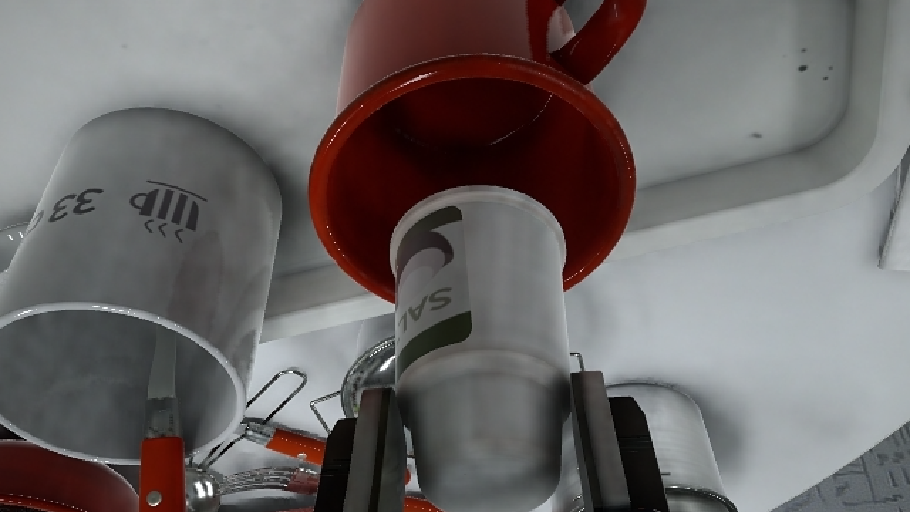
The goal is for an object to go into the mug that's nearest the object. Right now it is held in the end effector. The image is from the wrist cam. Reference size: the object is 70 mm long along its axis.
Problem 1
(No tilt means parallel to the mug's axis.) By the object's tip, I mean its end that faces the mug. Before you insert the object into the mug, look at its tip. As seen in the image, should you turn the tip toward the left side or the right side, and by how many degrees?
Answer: The left side, 2 degrees
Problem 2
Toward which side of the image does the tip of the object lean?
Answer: Right
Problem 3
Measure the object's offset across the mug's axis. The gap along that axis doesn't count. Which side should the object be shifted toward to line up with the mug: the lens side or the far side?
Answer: the far side
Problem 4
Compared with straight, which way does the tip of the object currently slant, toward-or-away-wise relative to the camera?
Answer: Toward the camera
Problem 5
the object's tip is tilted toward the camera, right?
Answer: yes
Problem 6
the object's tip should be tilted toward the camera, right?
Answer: no
